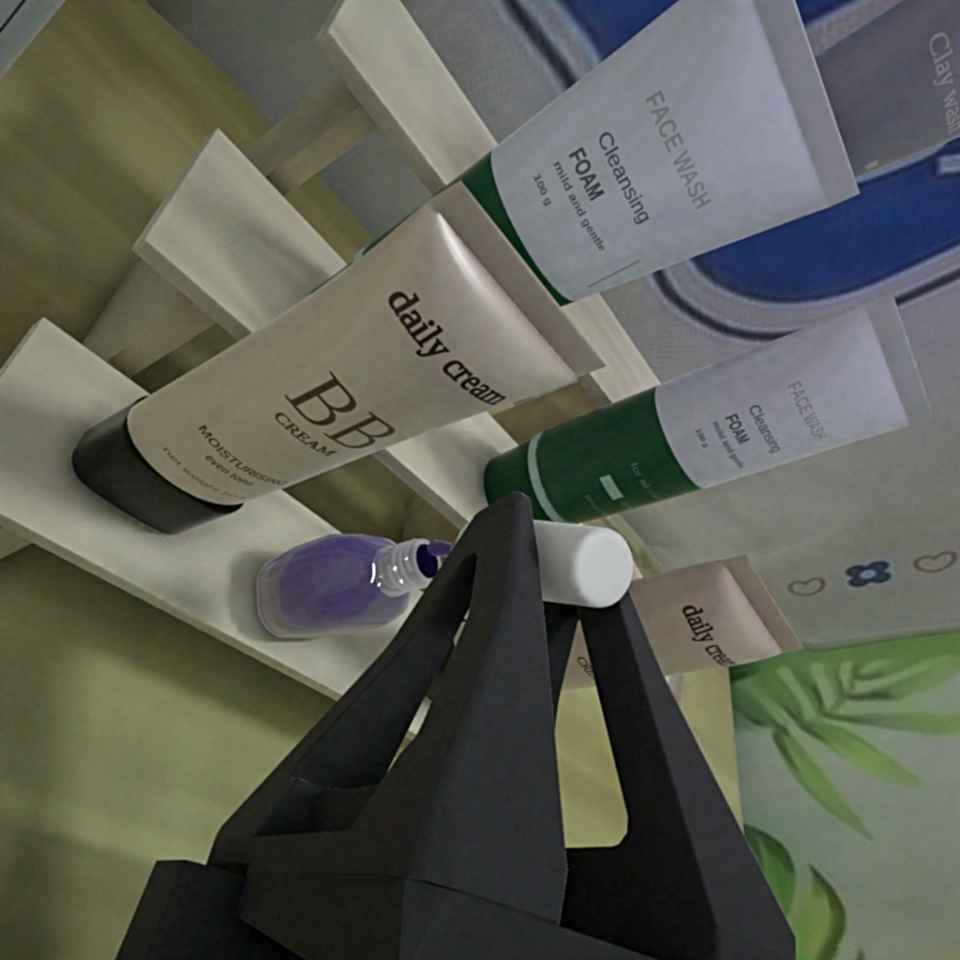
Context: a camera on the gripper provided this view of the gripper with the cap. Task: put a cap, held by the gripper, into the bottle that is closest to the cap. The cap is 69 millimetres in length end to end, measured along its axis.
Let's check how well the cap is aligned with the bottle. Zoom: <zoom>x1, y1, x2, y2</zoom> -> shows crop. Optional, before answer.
<zoom>390, 510, 490, 610</zoom>
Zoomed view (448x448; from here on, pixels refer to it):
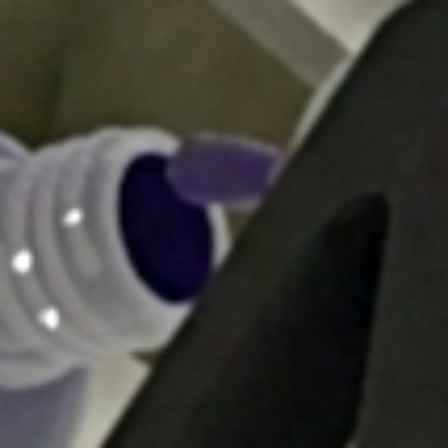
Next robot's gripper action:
Swing the cap's tail end 10.4 deg toward the top of the picture and 29.3 deg further from the camera, pivoting on its leading end. Shift the cap 2.9 mm toward the bottom of the picture. Then push it straight in.
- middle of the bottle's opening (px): [167, 227]
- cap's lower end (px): [189, 167]
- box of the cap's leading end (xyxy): [159, 133, 220, 202]
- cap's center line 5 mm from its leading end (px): [229, 172]
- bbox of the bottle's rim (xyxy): [117, 151, 216, 304]
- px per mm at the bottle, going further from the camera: 10.4
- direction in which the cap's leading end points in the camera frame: [-0.50, 0.03, 0.87]
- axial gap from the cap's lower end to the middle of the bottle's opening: 2.7 mm
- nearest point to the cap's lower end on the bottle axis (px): [204, 216]
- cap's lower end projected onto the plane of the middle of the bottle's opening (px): [153, 178]
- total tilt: 30.9 deg
